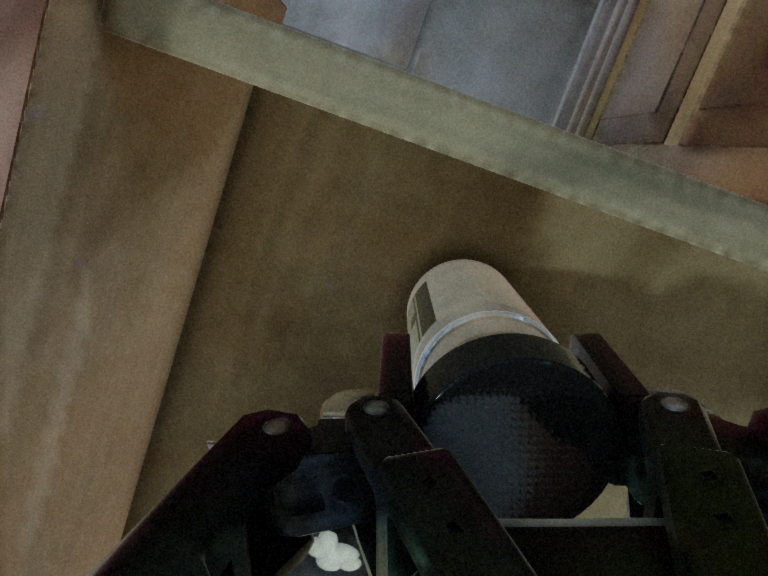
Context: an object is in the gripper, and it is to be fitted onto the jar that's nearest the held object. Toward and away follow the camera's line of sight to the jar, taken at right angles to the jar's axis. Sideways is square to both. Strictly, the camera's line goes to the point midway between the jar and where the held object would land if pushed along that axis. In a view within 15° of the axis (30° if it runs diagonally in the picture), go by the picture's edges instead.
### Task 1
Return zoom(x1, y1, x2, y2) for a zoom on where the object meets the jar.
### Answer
zoom(360, 240, 670, 550)
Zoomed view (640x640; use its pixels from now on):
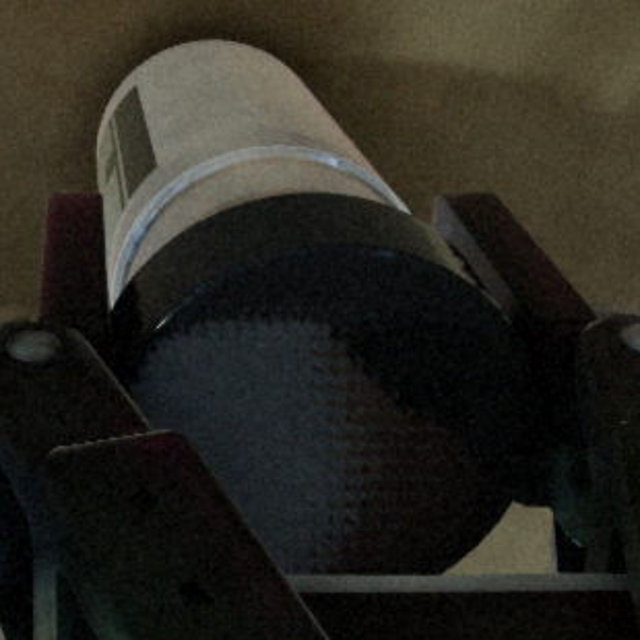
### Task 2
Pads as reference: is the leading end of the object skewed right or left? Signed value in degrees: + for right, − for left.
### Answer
-2
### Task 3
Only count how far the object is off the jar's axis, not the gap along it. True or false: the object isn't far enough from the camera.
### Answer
True
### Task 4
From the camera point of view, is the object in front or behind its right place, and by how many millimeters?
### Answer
In front, 3.2 mm
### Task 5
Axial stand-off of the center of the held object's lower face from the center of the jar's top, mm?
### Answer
15.0 mm
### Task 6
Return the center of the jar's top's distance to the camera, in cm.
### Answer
16.4 cm
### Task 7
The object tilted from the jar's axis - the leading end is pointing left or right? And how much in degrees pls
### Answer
0°
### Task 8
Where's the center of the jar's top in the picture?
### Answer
(289, 343)
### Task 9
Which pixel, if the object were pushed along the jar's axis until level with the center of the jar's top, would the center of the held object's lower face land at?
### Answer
(275, 322)
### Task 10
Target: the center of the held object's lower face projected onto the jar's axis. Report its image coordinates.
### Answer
(311, 399)
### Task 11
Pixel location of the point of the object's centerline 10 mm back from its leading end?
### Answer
(316, 429)
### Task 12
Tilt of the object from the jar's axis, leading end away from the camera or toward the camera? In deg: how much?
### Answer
8° toward
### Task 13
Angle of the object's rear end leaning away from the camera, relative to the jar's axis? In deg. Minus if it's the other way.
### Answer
8
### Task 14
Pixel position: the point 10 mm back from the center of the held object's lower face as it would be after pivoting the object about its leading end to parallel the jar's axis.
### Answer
(311, 418)
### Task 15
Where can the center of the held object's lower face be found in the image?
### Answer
(295, 376)
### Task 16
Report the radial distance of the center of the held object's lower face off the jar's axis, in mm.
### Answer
3.3
